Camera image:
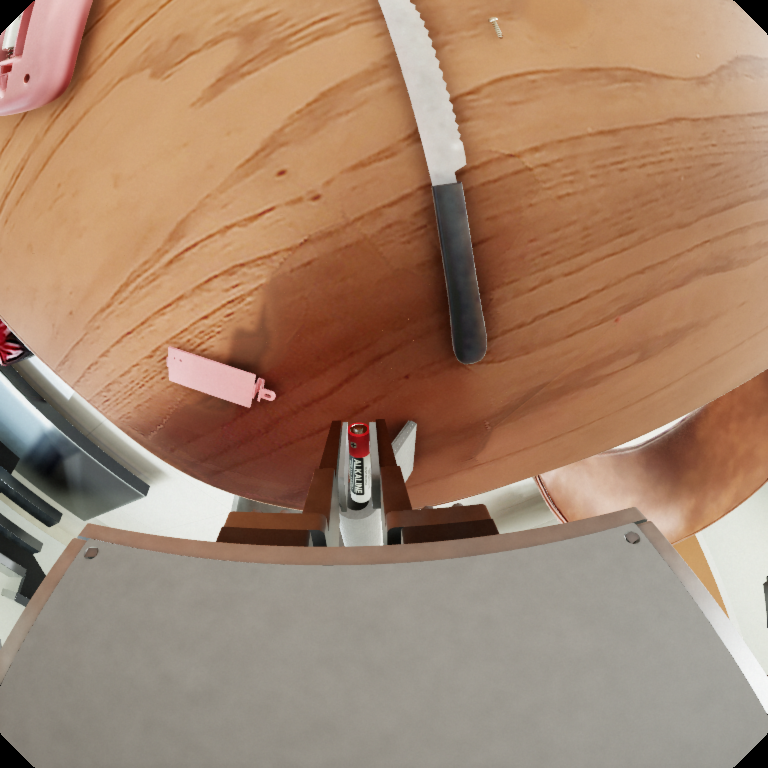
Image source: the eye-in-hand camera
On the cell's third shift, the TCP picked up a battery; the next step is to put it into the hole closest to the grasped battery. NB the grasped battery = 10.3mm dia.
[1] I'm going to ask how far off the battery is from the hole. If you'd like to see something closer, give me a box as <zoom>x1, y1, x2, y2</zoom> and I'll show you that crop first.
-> <zoom>320, 440, 420, 540</zoom>
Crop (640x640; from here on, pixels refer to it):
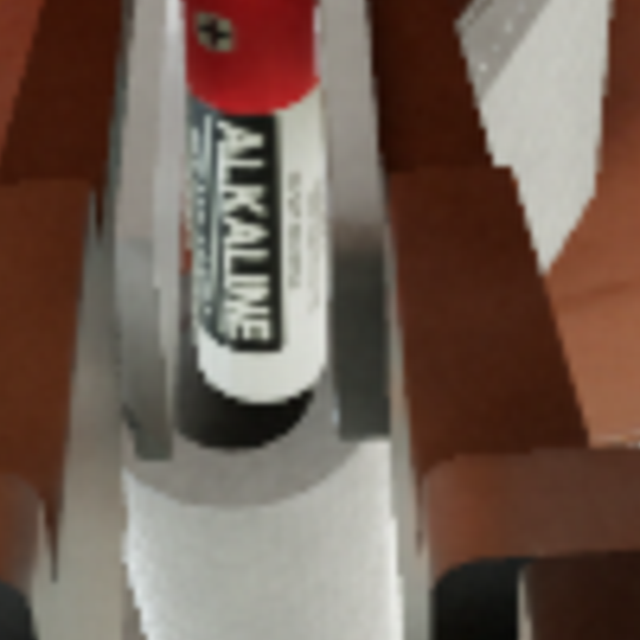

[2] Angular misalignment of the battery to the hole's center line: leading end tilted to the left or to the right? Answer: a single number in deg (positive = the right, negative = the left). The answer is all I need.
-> -3

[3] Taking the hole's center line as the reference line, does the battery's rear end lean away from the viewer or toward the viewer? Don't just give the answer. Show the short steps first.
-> Leading end at (262, 356)
30 mm back along its center line: (252, 77)
If it were straight, that would be at (236, 136)
The difference has a component of 61.6 px away from the viewer
At about 11.13 px/mm, that's 61.6 / 11.13 = 5.5 mm
Its rear end leans asin(5.5 / 30) = 11° that way, so its leading end points toward the viewer
=> Away

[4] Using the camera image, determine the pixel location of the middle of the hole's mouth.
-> (234, 382)

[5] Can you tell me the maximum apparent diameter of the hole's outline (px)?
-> 160 px

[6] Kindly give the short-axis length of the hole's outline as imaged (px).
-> 135 px

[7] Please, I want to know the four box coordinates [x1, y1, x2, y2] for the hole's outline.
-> [154, 315, 314, 451]

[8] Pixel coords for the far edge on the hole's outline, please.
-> (225, 315)

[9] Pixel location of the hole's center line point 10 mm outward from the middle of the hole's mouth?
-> (224, 318)

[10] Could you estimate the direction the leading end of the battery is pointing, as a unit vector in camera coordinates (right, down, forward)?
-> [-0.02, 0.87, 0.50]

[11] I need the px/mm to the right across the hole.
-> 12.3

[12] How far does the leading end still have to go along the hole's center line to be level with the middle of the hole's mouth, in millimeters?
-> 4.0 mm

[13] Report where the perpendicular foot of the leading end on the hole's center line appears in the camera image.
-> (230, 357)

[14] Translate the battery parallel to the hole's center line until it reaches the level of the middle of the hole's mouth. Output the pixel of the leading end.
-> (265, 382)
